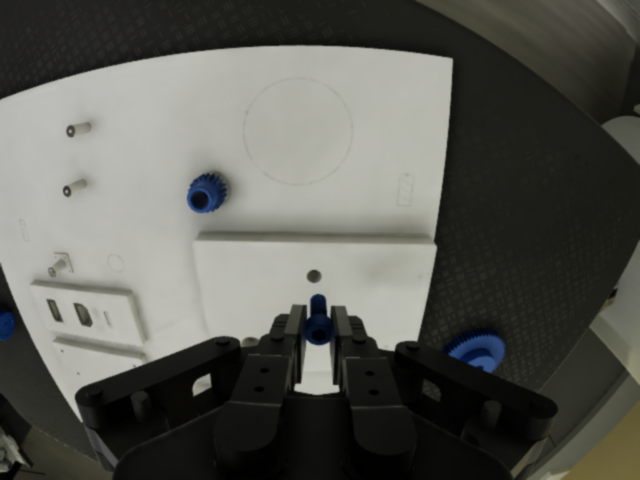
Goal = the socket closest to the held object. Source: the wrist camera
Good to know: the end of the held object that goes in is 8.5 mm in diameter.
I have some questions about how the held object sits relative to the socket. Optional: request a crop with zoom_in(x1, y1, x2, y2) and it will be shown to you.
zoom_in(260, 230, 370, 340)
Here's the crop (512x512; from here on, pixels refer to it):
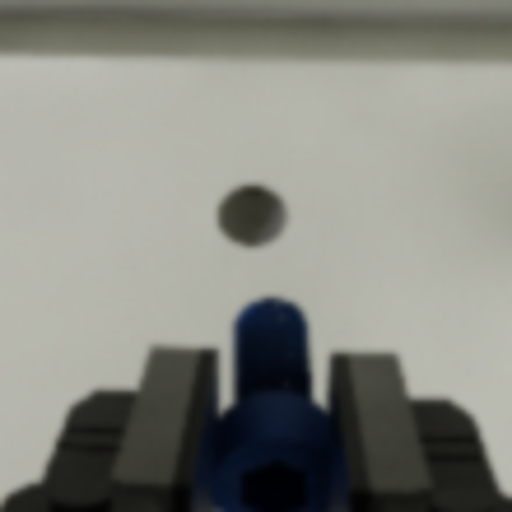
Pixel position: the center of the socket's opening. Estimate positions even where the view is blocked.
[252, 216]
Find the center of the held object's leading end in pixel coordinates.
[270, 325]
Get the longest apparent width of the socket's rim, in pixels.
68 px
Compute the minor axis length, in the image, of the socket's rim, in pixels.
59 px
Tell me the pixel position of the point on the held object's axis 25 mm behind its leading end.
[274, 466]
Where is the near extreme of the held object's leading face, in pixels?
[271, 294]
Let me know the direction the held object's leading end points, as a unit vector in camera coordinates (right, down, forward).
[-0.02, -0.40, 0.91]
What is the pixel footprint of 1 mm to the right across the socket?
7.6
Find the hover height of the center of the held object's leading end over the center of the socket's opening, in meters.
0.032 m
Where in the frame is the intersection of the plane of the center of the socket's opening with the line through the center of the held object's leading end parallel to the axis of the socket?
[270, 187]
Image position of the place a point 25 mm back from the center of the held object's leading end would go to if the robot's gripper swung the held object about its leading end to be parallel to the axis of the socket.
[271, 466]
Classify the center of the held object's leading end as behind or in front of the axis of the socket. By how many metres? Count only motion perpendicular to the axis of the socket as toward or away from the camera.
In front, 0.004 m
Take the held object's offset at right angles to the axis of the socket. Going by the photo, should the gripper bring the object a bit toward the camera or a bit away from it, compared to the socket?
A bit away from the camera, 4 mm.
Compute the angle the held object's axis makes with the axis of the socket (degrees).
1°
